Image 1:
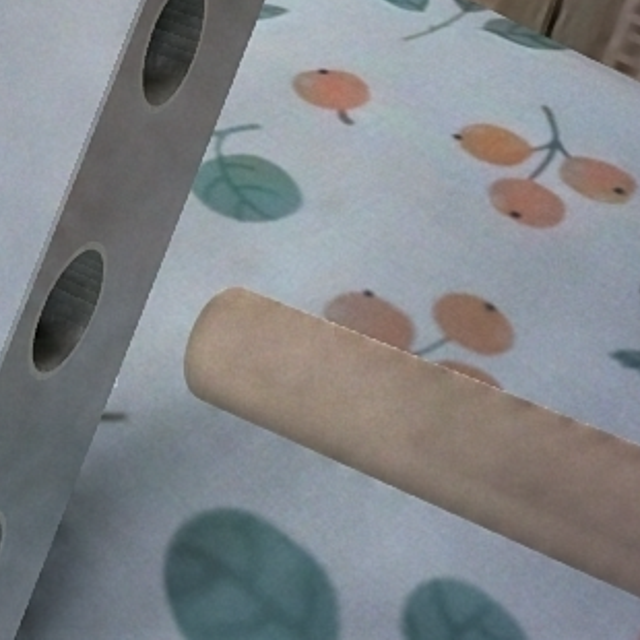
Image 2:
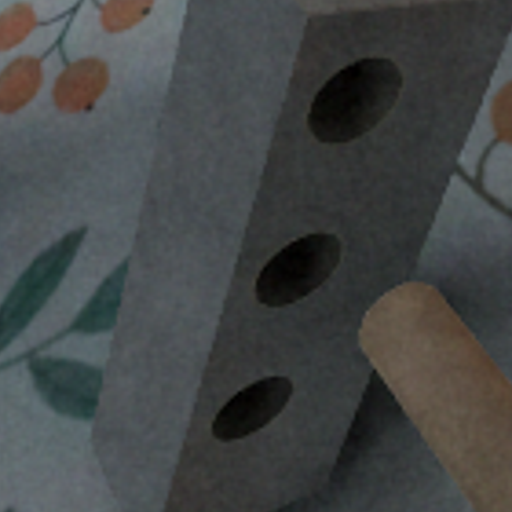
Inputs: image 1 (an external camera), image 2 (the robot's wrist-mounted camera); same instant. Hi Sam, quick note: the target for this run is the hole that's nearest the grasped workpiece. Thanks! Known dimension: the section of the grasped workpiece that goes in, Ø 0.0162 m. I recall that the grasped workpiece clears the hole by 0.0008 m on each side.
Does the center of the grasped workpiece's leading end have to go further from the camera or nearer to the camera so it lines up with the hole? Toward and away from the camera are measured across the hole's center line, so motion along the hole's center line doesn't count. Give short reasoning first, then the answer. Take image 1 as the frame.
Image 1: leading end at (194, 331), hole at (69, 310)
Image 2: leading end at (388, 304), hole at (299, 270)
Let g be the gap along the axis, d the offset away from image 1's camera, and s the offset downward in image 1
s ≈ -4.4 mm
In image 1 it looks 16.7 mm out along the axis: 0.93 g + 0.36 d + 0.01 s = 16.7
In image 2 it looks 9.2 mm across the axis (right is positive): 0.73 d - 0.68 s = 9.2
Solving: g = 14.7 mm, d = 8.5 mm
Answer: Nearer
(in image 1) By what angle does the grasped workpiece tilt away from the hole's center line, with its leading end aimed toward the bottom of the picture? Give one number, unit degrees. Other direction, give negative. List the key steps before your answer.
Leading end at (194, 331)
30 mm back along its center line: (408, 422)
If it were straight, that would be at (406, 426)
The difference has a component of 4.7 px toward the top of the picture
At about 8.02 px/mm, that's 4.7 / 8.02 = 0.6 mm
Its back end leans asin(0.6 / 30) = 1° that way, so its leading end points toward the bottom of the picture
Answer: +1
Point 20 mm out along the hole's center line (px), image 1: (203, 372)
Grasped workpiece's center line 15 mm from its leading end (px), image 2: (436, 369)
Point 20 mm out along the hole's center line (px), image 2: (357, 354)
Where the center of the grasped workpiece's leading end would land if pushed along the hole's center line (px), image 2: (345, 245)
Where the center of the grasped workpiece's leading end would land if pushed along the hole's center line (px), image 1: (102, 290)
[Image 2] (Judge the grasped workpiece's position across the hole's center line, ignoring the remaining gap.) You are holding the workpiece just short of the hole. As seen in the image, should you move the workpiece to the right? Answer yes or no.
No
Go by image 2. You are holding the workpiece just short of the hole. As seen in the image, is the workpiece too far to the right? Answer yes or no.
Yes
